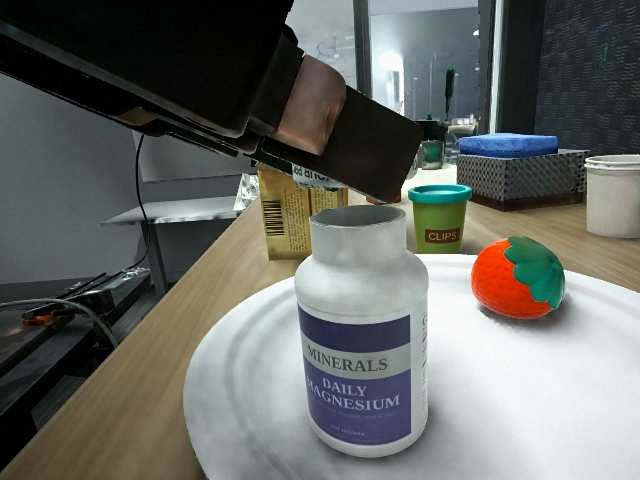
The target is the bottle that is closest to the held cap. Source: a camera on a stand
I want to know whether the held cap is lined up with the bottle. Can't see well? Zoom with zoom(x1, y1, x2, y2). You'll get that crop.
zoom(240, 110, 440, 310)
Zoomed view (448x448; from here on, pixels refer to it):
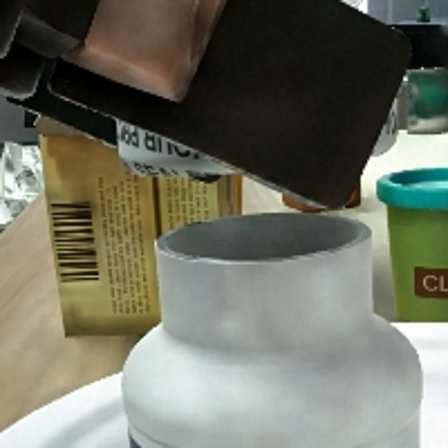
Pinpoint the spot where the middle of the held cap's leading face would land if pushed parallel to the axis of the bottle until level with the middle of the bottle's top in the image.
(261, 234)
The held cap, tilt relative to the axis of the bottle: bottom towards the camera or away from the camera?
towards
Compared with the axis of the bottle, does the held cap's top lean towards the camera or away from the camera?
away
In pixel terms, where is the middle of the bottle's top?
(261, 234)
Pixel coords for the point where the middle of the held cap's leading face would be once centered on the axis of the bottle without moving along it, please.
(257, 163)
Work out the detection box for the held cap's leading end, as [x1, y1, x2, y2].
[125, 150, 395, 178]
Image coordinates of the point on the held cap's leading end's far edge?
(257, 156)
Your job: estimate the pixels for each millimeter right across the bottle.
6.7
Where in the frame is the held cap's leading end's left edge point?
(125, 174)
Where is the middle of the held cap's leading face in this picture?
(257, 163)
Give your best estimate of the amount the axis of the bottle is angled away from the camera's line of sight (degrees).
77 degrees
